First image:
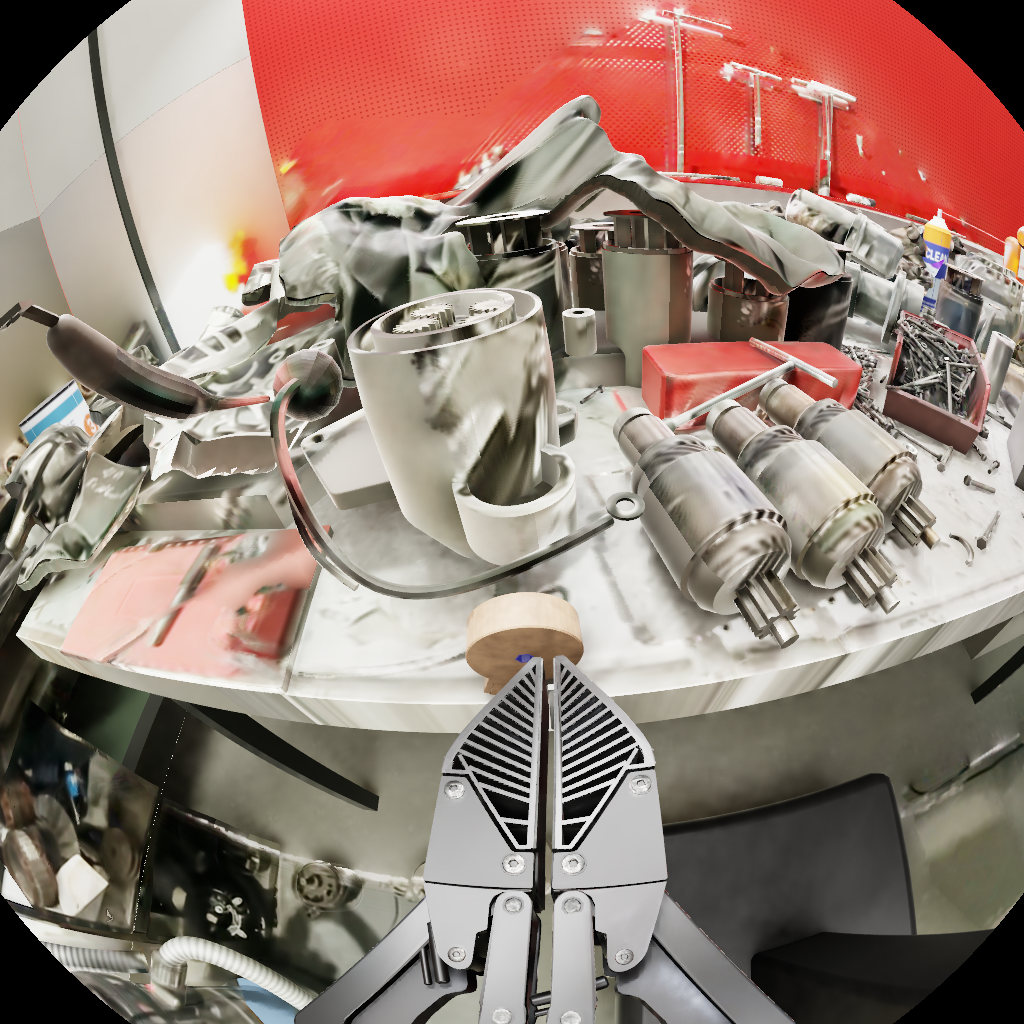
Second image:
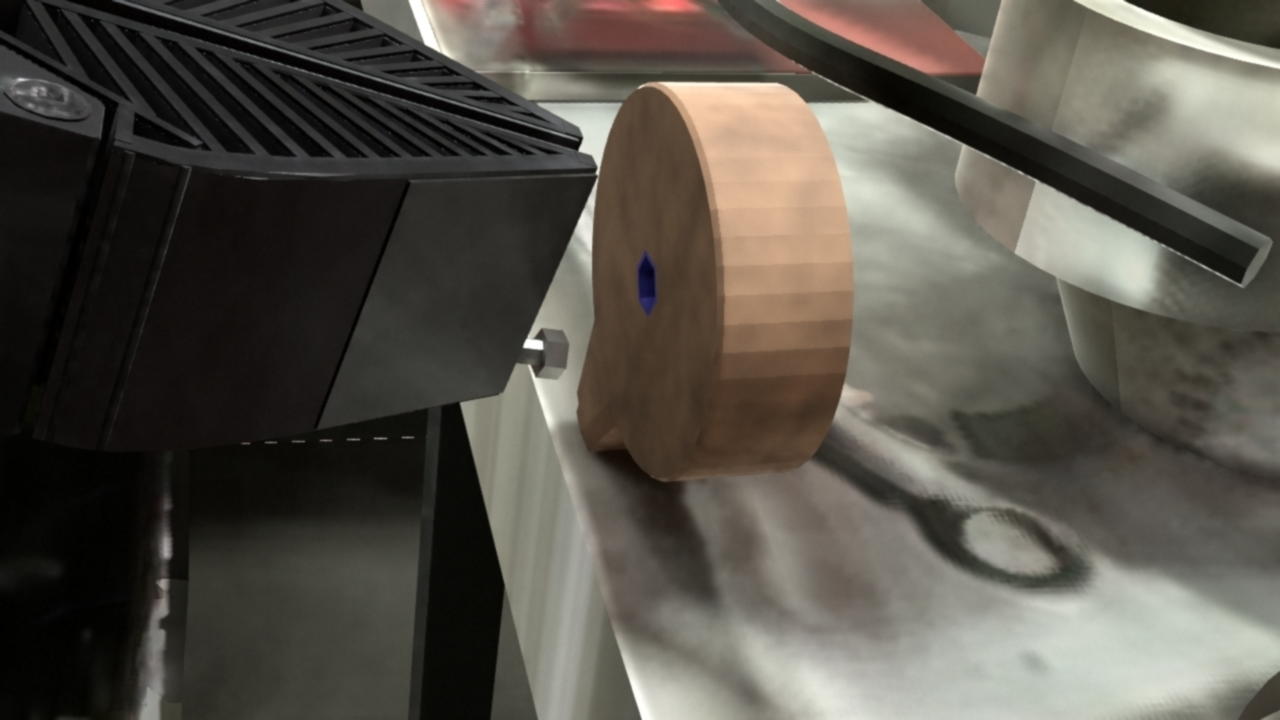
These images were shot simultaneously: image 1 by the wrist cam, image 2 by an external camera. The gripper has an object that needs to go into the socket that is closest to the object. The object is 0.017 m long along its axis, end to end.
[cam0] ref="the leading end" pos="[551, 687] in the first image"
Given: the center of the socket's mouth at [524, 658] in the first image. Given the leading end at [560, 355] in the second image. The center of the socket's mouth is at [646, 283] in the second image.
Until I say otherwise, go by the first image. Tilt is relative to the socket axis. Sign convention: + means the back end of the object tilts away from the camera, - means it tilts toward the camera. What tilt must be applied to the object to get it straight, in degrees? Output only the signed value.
+11
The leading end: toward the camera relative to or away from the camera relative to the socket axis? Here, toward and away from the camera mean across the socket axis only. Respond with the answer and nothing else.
Away
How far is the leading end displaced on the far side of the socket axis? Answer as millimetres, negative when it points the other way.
2.6
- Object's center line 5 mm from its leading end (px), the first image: [552, 699]
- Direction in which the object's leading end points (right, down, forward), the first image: [-0.01, -0.52, 0.85]
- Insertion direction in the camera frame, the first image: [-0.04, -0.67, 0.74]
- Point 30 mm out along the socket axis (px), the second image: [371, 294]
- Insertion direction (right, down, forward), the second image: [0.95, -0.05, 0.31]
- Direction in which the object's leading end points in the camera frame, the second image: [0.91, 0.11, 0.40]
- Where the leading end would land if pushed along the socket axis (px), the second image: [666, 349]
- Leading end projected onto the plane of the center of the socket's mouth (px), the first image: [549, 659]
